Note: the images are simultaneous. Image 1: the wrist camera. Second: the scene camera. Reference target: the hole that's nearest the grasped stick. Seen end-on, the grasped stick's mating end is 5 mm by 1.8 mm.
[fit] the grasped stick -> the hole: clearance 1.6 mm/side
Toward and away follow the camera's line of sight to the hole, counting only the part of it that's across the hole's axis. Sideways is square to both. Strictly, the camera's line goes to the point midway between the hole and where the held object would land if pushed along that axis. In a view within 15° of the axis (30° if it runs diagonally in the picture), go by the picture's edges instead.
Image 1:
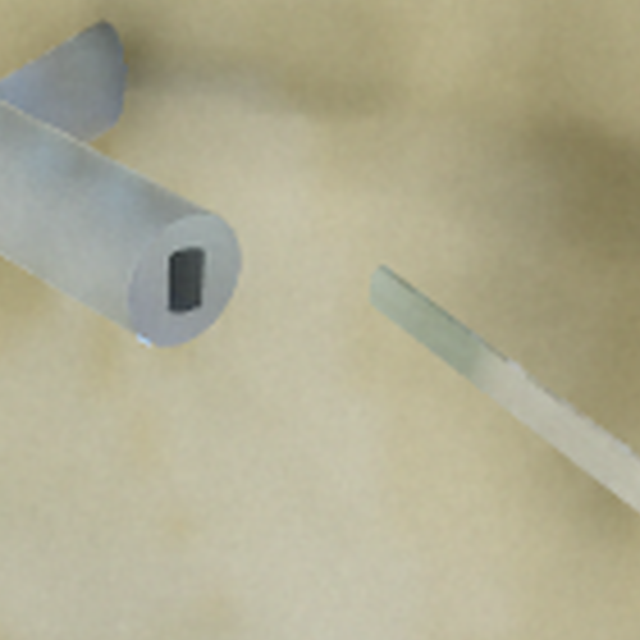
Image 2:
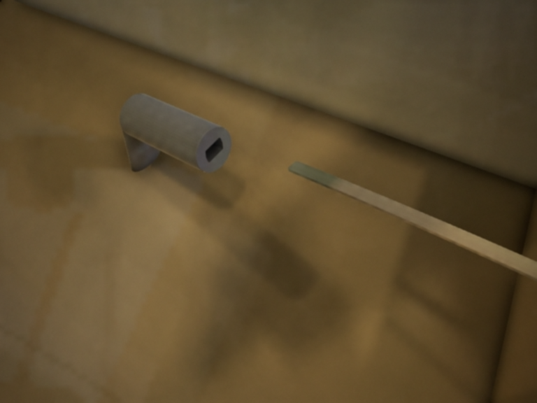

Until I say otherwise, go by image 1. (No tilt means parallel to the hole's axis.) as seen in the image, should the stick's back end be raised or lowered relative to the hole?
it should be raised.
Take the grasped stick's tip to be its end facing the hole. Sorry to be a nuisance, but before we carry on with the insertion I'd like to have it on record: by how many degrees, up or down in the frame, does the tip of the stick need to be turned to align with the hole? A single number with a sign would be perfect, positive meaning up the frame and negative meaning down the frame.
-7.1°
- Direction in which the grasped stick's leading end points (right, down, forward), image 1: [-0.66, -0.41, 0.63]
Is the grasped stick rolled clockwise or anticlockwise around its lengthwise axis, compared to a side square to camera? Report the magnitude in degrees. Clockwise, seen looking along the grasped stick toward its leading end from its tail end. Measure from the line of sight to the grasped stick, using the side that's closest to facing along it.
Hard to tell from this view: probably between 17.0° anticlockwise and 52.0° anticlockwise. A closer look or another angle would help.
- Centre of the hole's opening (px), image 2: [214, 150]
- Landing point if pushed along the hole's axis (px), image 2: [235, 140]
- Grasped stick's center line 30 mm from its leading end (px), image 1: [558, 421]
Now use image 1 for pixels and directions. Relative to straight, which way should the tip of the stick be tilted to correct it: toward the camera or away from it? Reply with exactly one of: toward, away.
toward
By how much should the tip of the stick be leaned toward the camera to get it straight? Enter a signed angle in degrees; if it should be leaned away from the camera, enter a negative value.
2.1°
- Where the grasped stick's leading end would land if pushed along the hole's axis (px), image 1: [216, 199]
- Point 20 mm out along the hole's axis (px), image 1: [303, 347]
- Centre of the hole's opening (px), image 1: [186, 280]
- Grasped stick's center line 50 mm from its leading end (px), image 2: [417, 222]
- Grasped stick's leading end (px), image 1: [375, 282]
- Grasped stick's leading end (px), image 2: [292, 165]
